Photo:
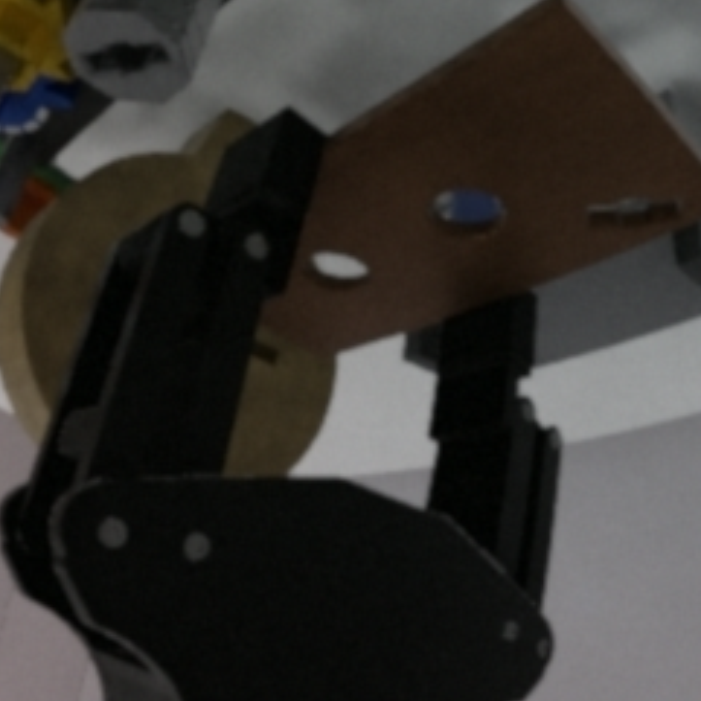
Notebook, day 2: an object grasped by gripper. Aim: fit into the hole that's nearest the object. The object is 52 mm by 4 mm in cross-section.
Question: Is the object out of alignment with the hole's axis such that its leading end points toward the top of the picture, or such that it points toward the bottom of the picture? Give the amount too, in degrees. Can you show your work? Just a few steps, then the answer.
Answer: Leading end at (240, 306)
50 mm back along its center line: (399, 238)
If it were straight, that would be at (398, 244)
The difference has a component of 5.5 px toward the top of the picture
At about 5.45 px/mm, that's 5.5 / 5.45 = 1.0 mm
Its rear end leans asin(1.0 / 50) = 1° that way, so its leading end points toward the bottom of the picture
Answer: 1° down
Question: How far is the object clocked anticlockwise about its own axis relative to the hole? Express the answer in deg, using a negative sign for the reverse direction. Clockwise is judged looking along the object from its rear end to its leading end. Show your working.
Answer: Across its leading end, its midline runs from (147, 250) to (323, 353)
Matched to the hole, that would run from (145, 257) to (324, 346)
So it's rolled about 4° clockwise
Answer: -4
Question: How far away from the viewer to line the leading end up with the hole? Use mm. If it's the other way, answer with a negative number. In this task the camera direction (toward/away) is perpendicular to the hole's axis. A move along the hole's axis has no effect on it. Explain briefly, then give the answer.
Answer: Leading end at (240, 306), hole at (199, 322)
Gap along the axis ≈ 29.4 mm
Pushed straight in, it lands at (176, 329)
Its miss has a component of 24.1 px toward the viewer
Scale that way ≈ 3.16 px/mm
Offset = 24.1 / 3.16 = 7.6 mm
Answer: 7.6
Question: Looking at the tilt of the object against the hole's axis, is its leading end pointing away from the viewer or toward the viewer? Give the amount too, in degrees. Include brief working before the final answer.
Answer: Leading end at (240, 306)
50 mm back along its center line: (399, 238)
If it were straight, that would be at (398, 244)
The difference has a component of 4.0 px away from the viewer
At about 3.5 px/mm, that's 4.0 / 3.5 = 1.1 mm
Its rear end leans asin(1.1 / 50) = 1° that way, so its leading end points toward the viewer
Answer: 1° toward
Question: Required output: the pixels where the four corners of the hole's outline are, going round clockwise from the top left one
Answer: (117, 271), (279, 349), (275, 366), (111, 289)
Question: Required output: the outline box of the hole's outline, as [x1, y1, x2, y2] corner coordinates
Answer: [111, 271, 279, 366]
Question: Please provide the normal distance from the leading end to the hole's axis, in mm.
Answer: 7.6
